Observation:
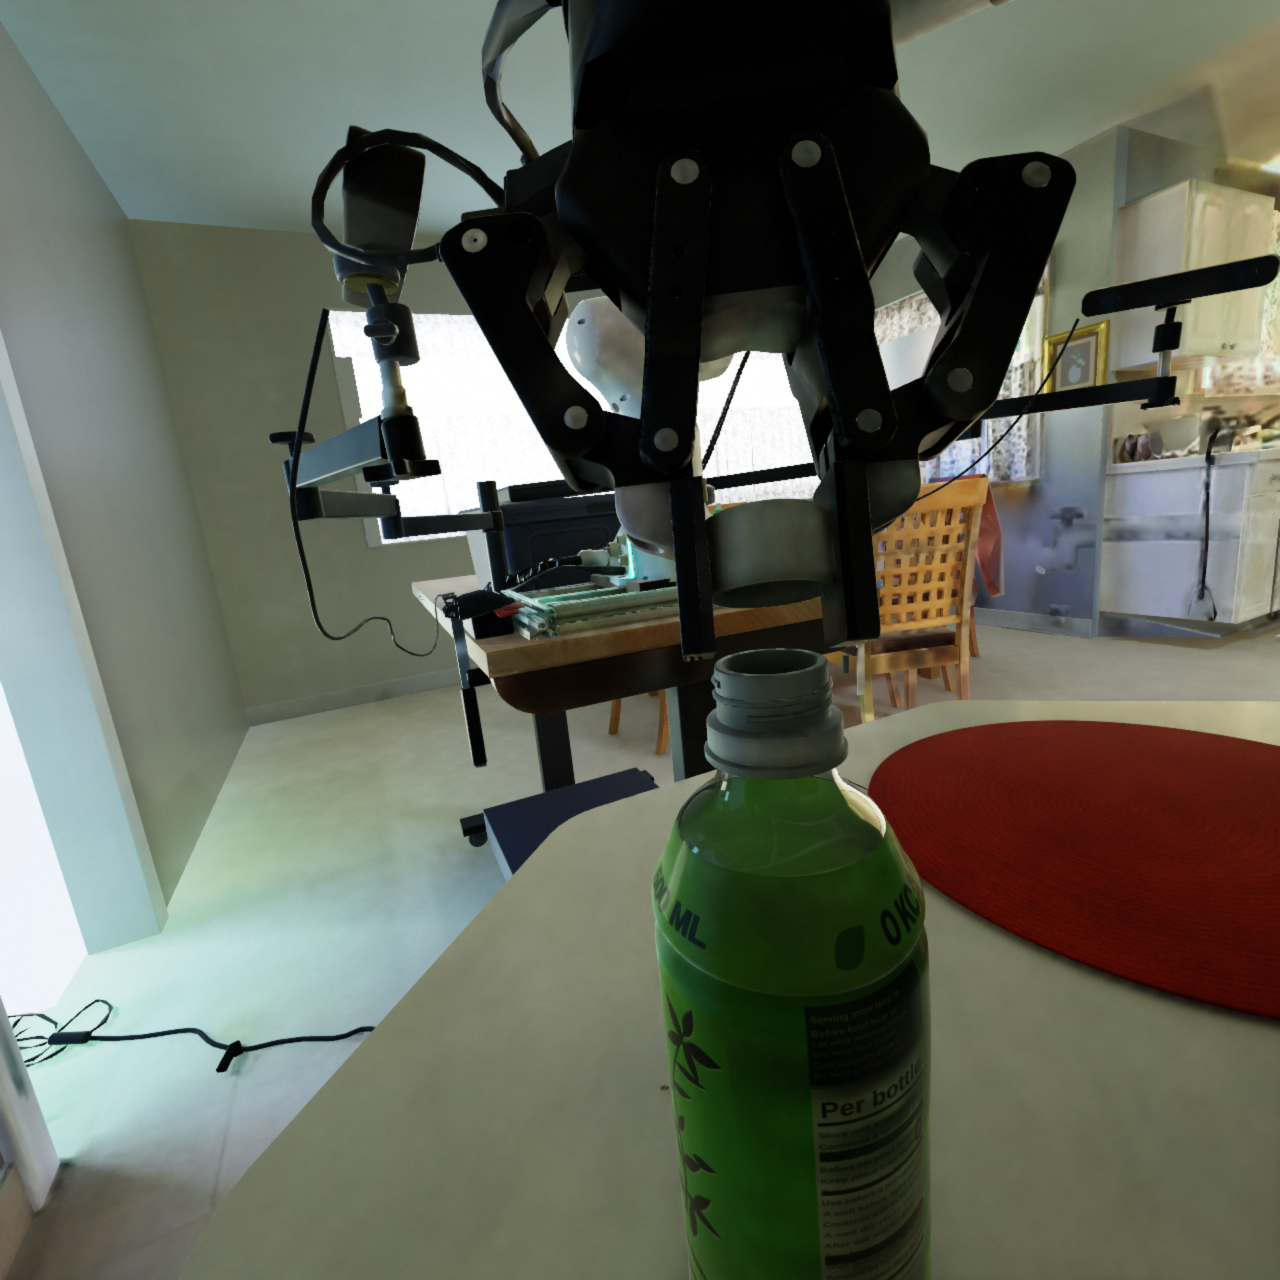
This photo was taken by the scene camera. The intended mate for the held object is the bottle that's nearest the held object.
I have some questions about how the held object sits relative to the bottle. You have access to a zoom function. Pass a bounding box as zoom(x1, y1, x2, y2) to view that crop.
zoom(650, 470, 880, 700)
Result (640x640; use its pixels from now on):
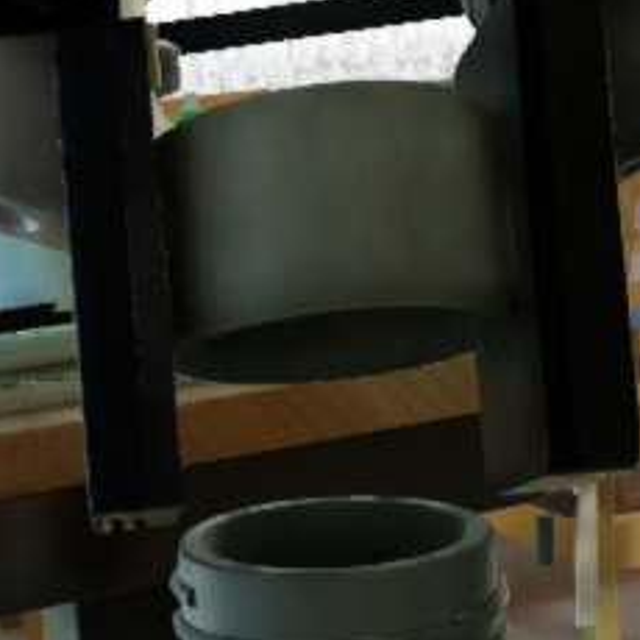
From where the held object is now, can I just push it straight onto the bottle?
Not yet. Tilt the held object's upper end 2° right and 21° toward the camera, pivoting on its lower end. Move the held object 0.9 mm left. Then slide it straight on.
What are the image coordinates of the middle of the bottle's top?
(333, 532)
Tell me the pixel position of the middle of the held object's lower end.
(334, 348)
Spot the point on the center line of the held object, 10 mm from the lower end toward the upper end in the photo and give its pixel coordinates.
(322, 228)
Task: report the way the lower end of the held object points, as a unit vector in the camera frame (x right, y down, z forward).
[0.07, 0.99, -0.16]
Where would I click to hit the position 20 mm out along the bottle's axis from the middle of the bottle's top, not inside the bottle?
(318, 288)
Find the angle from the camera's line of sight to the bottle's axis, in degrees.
75
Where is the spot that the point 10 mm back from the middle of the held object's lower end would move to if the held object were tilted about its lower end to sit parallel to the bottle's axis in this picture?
(327, 223)
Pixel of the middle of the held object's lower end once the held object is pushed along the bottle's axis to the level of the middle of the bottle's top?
(344, 530)
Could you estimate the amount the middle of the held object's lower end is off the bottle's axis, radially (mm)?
1.0
